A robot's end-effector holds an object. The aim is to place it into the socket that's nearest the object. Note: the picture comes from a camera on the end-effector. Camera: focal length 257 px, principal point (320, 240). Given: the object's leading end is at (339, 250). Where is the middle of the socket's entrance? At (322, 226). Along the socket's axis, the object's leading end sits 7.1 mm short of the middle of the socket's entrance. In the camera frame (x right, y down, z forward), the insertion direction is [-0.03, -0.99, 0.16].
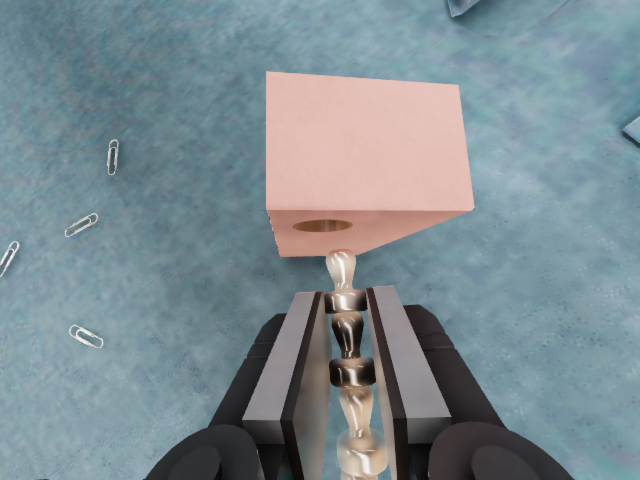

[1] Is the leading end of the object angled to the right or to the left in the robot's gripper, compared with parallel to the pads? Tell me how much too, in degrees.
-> 1° left
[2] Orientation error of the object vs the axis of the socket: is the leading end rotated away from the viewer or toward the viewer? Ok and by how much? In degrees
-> 6° away
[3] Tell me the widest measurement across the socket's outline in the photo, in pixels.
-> 55
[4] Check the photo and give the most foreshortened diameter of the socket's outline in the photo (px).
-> 12
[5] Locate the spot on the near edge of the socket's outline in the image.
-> (321, 220)
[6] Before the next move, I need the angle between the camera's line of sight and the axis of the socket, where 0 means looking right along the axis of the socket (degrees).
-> 78
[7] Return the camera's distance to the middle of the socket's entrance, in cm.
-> 7.3 cm
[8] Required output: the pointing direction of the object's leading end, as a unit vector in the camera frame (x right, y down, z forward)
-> [-0.08, -0.96, 0.27]
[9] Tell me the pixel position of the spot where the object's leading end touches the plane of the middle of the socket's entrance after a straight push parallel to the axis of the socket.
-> (338, 225)
